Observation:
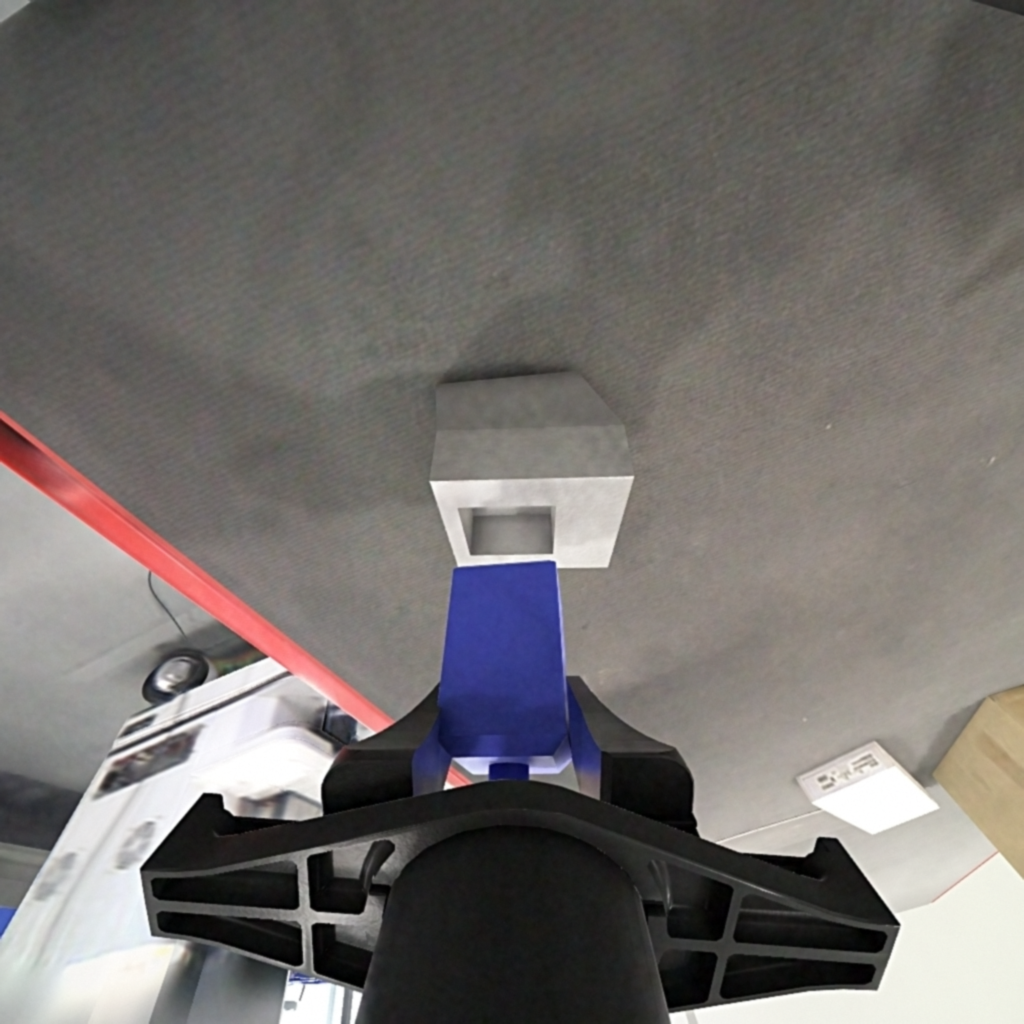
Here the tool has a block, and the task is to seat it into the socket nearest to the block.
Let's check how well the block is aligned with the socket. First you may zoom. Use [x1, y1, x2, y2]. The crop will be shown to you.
[310, 420, 760, 870]
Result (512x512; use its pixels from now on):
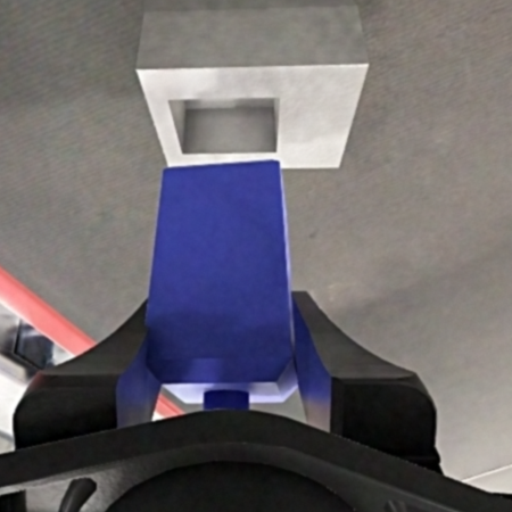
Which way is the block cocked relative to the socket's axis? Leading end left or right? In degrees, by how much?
0°
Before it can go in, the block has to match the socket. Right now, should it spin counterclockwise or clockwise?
clockwise
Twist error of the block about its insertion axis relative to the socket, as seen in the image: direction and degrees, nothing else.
counterclockwise 6°
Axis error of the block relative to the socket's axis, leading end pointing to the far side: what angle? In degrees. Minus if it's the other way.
5
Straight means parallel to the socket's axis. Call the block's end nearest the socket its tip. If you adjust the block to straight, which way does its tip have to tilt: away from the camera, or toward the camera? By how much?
Toward the camera, 5 degrees
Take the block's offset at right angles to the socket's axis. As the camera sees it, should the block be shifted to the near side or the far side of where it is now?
the far side
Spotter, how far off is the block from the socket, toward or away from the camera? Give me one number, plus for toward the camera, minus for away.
+2 mm
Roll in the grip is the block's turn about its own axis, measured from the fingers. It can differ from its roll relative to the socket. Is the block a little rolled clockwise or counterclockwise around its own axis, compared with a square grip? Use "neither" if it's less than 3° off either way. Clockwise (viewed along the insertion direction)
Counterclockwise
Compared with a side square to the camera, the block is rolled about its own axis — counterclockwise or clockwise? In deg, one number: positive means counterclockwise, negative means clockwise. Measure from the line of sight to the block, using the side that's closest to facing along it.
9
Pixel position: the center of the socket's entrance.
(226, 128)
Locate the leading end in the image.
(228, 189)
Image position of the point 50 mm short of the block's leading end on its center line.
(227, 313)
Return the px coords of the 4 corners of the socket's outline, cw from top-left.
(167, 99), (280, 97), (276, 152), (182, 154)
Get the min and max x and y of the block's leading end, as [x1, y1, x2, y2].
[164, 156, 285, 217]
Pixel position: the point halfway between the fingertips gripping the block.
(230, 311)
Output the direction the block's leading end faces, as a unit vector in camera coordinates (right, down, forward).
[0.01, -0.77, 0.64]
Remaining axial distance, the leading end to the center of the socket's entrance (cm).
3.1 cm
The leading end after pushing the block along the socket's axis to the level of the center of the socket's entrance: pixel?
(229, 126)
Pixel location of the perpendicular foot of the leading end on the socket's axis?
(225, 191)
